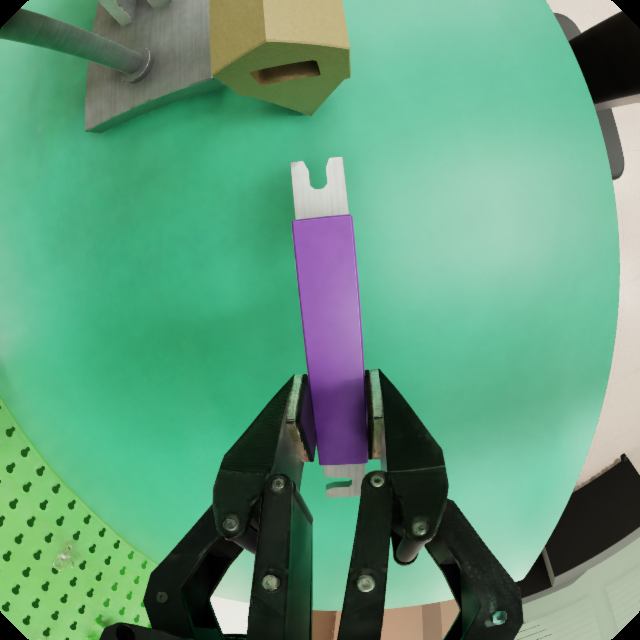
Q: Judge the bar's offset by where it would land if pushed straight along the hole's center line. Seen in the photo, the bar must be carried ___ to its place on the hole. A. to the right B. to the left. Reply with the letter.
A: B
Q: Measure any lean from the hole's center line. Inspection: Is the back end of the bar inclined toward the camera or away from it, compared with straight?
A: The back end is inclined 11° toward the camera.
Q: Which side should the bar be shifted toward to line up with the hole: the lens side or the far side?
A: the lens side
